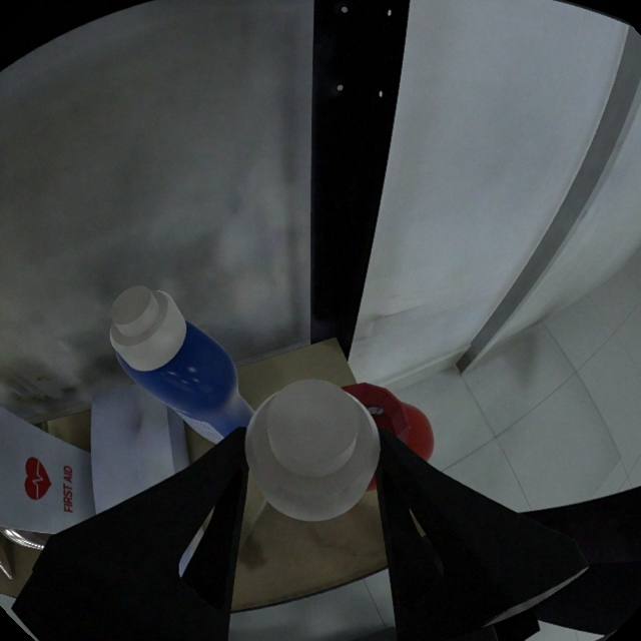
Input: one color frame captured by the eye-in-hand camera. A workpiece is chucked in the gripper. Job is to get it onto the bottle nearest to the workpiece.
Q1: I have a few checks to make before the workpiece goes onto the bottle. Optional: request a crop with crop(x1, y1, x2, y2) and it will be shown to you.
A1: crop(150, 261, 530, 641)
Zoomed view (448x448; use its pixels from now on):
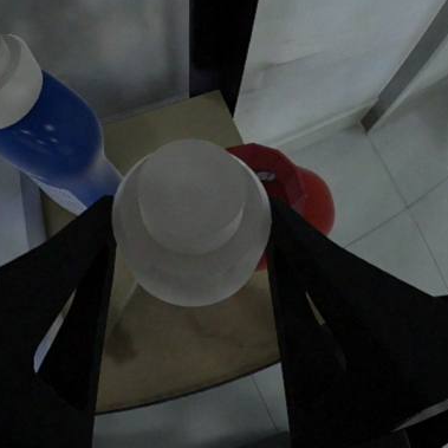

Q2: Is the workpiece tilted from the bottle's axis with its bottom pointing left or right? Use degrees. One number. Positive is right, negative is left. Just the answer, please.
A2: 0

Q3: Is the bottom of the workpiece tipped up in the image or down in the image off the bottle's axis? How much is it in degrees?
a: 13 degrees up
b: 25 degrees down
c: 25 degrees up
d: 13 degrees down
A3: d

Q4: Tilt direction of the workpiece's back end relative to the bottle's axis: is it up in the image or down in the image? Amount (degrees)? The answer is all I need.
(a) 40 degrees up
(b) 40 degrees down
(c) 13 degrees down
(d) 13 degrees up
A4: d

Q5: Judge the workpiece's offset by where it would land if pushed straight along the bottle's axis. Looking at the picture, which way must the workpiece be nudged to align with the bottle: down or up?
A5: Up

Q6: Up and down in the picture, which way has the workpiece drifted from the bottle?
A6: Down

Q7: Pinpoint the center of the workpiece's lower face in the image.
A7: (191, 234)

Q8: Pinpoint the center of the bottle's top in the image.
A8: (253, 193)

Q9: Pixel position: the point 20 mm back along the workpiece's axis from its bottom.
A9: (191, 208)

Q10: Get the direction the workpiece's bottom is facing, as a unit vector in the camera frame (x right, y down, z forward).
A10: [-0.02, 0.75, 0.67]

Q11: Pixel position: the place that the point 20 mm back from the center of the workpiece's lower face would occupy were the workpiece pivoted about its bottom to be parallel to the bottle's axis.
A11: (191, 223)

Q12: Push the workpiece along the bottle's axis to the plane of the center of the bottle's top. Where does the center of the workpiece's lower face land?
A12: (191, 239)

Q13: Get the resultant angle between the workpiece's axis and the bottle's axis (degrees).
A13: 13
